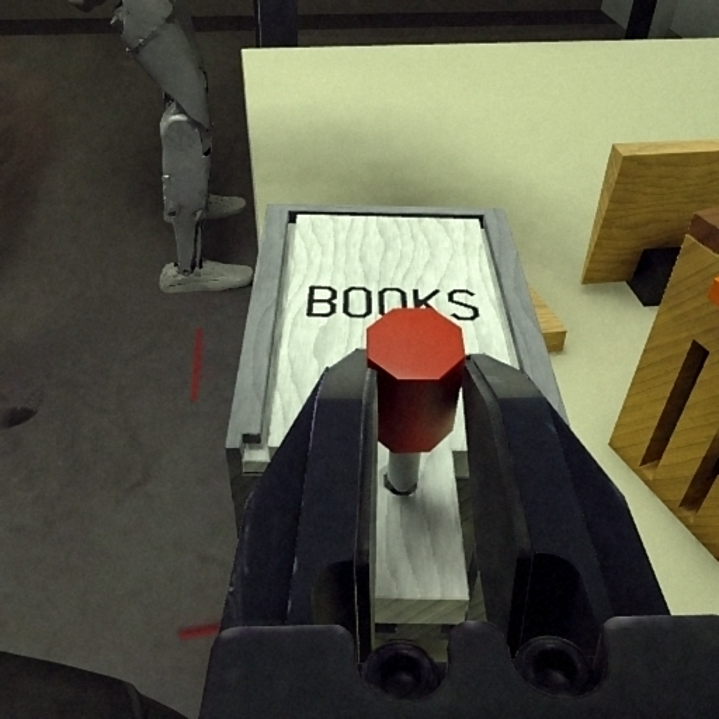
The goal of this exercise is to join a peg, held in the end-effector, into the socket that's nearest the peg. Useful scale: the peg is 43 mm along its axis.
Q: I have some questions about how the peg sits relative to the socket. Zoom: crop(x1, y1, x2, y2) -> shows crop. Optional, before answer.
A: crop(260, 320, 490, 550)
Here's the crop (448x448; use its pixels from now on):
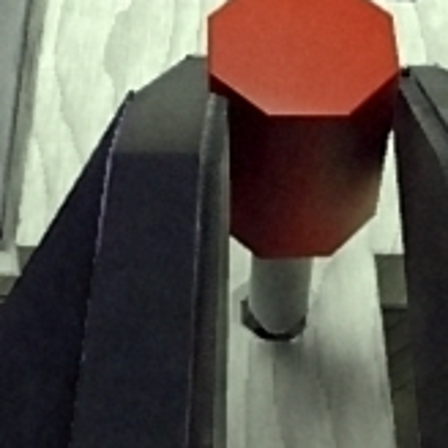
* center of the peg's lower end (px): (276, 321)
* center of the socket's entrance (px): (275, 306)
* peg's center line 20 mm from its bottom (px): (286, 208)
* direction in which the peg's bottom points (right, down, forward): [-0.01, 0.65, 0.76]
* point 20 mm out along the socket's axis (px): (289, 172)
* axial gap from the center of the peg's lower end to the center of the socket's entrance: 1.8 mm
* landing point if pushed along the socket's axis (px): (275, 332)
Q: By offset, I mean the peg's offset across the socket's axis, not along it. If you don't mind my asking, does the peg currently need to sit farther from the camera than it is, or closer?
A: farther
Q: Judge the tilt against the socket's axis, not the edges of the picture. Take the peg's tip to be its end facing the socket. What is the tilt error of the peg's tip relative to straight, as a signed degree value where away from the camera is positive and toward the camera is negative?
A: +8°
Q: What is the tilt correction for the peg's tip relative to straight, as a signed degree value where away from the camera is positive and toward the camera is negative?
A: -8°
